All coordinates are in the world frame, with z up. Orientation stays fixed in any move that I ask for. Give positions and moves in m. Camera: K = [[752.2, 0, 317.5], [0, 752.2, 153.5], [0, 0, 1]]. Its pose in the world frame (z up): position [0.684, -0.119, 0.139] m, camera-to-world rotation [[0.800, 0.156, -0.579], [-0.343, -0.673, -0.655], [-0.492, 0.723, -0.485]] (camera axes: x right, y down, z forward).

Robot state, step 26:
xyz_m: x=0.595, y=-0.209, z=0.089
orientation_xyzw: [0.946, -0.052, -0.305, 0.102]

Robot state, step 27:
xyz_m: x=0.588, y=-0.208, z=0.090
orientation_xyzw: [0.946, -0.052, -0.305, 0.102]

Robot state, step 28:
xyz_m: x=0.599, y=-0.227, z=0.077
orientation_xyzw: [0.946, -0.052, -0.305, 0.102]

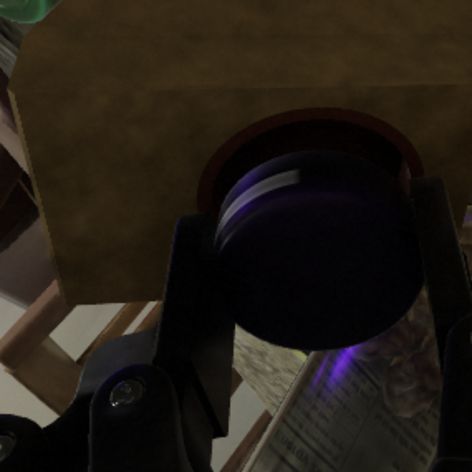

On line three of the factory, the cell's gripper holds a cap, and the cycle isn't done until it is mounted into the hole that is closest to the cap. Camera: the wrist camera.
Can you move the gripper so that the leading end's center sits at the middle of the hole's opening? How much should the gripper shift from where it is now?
x=-0.006, y=0.000, z=-0.007

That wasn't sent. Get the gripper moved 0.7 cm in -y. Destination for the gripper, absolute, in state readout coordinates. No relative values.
x=0.599, y=-0.234, z=0.077

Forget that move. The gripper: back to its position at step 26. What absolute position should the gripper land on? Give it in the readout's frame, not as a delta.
x=0.595, y=-0.209, z=0.089
